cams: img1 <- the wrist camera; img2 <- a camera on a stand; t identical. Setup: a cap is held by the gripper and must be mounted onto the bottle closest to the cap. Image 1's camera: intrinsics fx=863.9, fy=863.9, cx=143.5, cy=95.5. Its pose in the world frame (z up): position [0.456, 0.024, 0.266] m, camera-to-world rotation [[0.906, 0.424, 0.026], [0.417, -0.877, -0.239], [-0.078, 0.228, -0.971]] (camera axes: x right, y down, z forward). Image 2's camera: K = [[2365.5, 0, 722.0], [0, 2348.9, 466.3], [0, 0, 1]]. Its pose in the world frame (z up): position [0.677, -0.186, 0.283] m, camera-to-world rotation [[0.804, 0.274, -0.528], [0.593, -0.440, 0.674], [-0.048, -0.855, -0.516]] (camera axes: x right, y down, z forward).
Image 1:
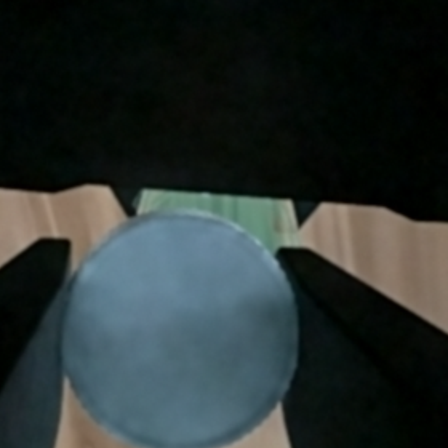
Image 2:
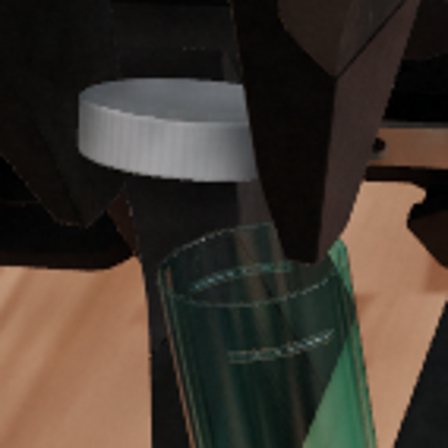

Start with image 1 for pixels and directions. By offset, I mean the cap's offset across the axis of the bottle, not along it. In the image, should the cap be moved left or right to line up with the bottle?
Right
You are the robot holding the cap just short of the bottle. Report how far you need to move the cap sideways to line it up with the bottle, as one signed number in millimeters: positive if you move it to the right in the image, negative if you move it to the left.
+4.3 mm
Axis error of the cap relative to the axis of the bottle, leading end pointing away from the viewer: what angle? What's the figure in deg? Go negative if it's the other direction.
14
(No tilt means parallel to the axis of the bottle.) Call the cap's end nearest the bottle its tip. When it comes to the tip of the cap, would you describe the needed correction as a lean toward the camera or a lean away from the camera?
Toward
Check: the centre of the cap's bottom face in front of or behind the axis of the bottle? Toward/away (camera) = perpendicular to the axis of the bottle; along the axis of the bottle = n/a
Behind
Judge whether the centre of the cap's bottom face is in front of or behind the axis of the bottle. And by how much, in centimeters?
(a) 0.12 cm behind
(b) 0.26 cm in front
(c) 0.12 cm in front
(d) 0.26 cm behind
a
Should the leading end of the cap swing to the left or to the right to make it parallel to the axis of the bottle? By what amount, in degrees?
Right, 6°
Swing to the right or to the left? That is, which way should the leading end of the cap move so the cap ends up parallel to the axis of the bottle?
Right
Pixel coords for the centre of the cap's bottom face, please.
[176, 321]
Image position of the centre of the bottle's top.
[214, 263]
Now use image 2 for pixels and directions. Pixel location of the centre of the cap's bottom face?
[195, 155]
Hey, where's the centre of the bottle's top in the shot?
[251, 261]
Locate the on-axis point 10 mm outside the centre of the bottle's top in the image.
[239, 185]
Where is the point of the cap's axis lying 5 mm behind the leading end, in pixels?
[196, 113]
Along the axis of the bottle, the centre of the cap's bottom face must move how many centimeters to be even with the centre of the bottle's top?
1.41 cm
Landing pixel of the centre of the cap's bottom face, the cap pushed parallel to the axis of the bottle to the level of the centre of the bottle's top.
[214, 263]
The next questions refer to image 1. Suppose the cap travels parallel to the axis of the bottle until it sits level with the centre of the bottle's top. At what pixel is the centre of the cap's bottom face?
[181, 269]
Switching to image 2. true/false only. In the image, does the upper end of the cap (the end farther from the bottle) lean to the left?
false
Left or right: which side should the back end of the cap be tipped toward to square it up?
Left
